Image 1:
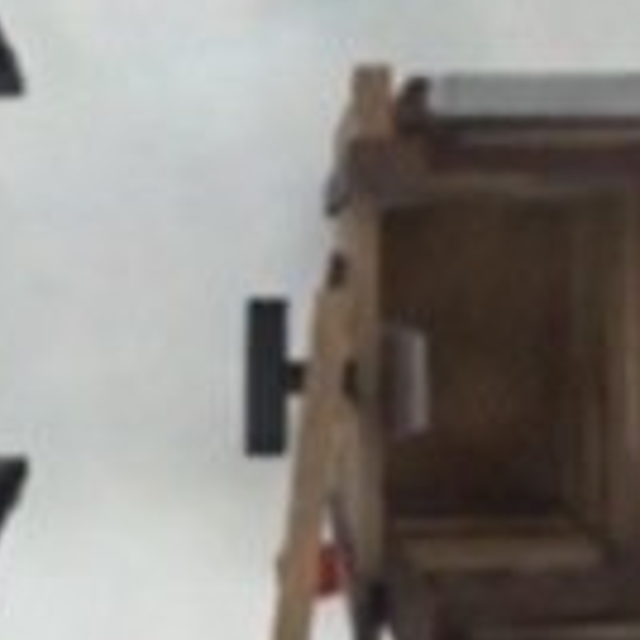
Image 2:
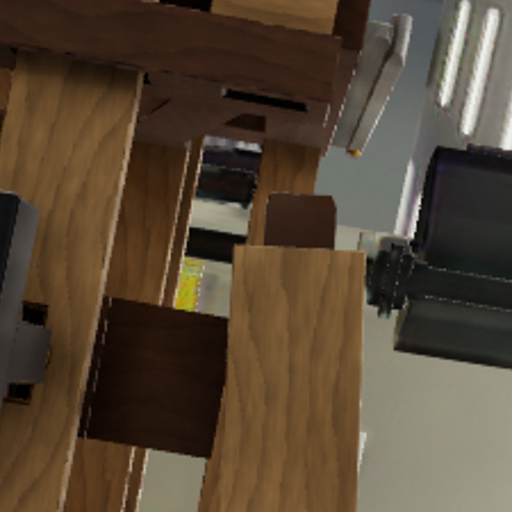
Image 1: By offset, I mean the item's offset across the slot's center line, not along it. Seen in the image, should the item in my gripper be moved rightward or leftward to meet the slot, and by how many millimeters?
Rightward, 9.0 mm
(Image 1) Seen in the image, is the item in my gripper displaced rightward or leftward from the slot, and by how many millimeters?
Leftward, 9.0 mm
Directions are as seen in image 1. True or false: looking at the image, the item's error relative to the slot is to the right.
False
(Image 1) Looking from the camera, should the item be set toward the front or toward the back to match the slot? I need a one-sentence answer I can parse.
It should be set toward the back.
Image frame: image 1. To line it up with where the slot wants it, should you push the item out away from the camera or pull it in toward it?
Push out
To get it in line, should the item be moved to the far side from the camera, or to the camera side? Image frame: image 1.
To the far side from the camera, 10.1 mm.
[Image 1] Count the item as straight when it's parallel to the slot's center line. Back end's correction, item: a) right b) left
a
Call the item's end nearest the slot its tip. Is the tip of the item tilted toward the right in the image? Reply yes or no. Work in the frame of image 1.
yes
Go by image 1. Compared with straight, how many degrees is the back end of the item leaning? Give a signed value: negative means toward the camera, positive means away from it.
-8°
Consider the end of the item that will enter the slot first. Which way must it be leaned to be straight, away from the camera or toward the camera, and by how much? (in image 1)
Toward the camera, 8°
